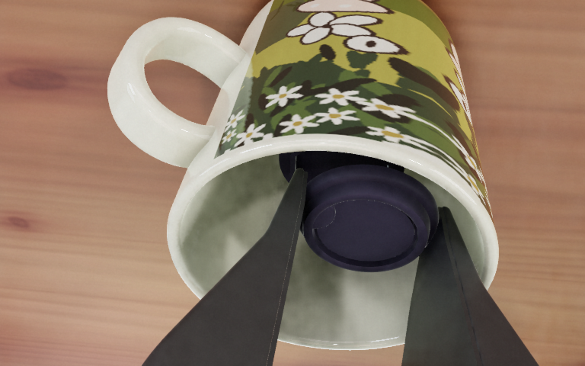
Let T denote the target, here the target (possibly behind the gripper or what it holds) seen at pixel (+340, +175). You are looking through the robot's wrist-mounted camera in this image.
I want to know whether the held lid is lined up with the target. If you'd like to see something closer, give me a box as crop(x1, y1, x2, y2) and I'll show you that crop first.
crop(220, 50, 480, 310)
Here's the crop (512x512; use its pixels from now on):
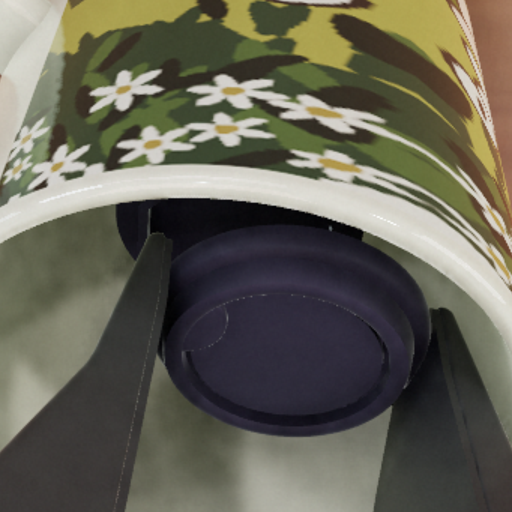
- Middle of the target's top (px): [237, 246]
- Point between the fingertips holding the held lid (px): [295, 308]
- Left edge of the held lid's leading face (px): [149, 309]
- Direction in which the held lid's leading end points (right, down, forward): [0.13, -0.73, 0.67]
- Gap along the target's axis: 18.2 mm
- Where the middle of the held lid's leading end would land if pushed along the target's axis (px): [293, 224]
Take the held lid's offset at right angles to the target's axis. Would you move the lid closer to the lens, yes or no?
No
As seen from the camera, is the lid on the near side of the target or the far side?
near
